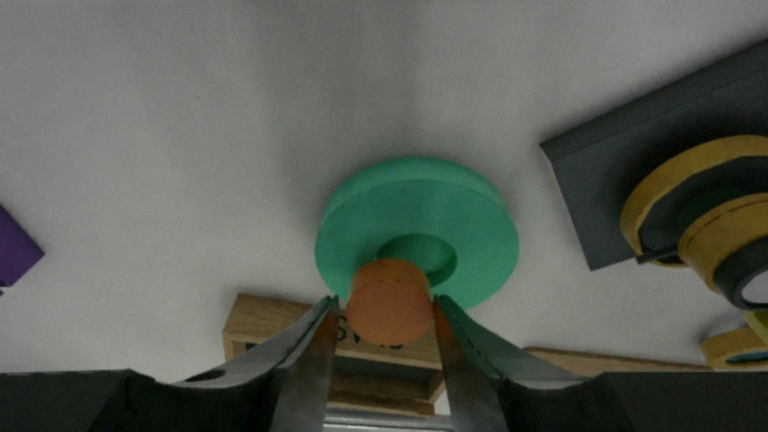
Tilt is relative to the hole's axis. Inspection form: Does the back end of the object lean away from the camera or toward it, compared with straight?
The back end leans 11° toward the camera.
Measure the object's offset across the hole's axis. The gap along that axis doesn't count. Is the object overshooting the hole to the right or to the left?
left
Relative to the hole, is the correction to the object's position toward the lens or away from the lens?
Toward the lens
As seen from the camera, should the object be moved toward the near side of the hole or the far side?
near
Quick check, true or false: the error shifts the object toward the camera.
False
